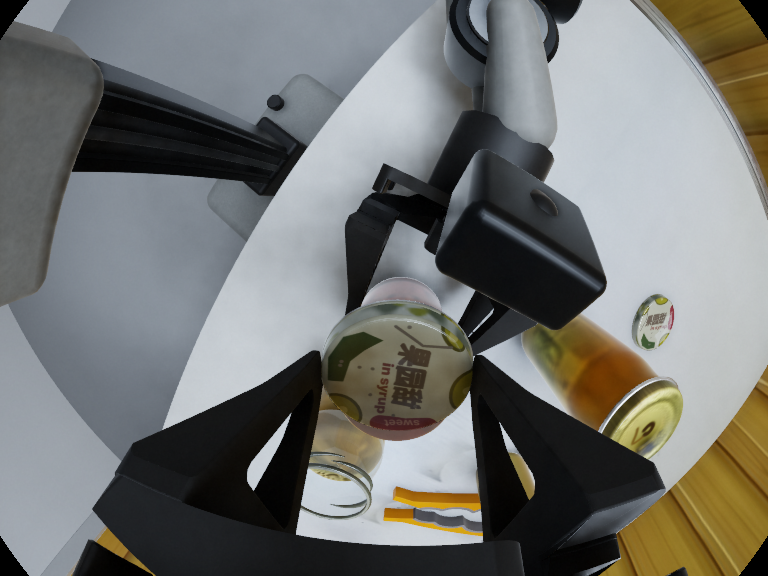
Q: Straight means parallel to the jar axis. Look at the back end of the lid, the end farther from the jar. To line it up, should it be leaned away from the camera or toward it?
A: Toward it
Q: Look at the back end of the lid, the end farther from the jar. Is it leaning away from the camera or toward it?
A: Away
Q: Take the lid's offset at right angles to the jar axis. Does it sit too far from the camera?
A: No.
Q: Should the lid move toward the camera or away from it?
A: away
